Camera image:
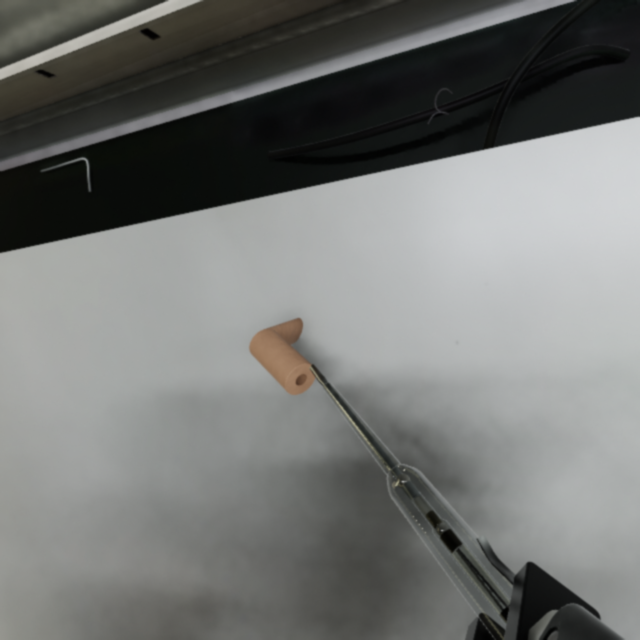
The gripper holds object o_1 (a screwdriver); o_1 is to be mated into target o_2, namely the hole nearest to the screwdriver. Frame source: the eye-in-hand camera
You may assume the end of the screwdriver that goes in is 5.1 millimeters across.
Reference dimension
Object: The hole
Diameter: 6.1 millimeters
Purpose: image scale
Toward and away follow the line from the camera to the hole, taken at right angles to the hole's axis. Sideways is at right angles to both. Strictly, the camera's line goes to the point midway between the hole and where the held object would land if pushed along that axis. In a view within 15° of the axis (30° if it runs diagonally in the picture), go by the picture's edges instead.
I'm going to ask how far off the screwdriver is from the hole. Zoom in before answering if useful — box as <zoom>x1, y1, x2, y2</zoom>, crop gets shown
<zoom>250, 320, 360, 430</zoom>
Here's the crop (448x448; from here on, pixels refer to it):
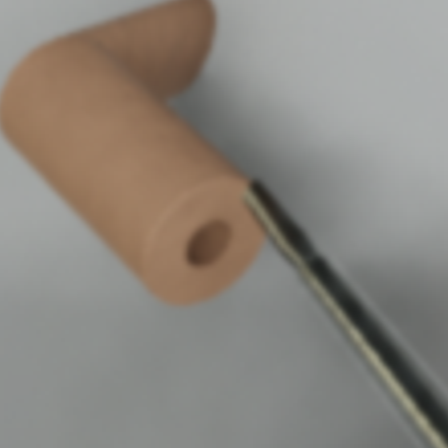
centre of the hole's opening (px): [208, 243]
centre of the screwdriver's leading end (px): [248, 188]
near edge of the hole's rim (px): [195, 231]
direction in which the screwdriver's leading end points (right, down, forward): [-0.52, -0.56, 0.65]
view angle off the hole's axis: 50.0 deg
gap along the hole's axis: 2 mm
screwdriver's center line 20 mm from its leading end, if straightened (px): [358, 289]
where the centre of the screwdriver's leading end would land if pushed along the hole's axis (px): [236, 176]
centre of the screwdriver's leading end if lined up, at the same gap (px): [220, 255]
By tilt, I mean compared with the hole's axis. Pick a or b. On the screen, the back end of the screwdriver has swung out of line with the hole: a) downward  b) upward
a
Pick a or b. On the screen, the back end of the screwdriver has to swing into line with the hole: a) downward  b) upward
b
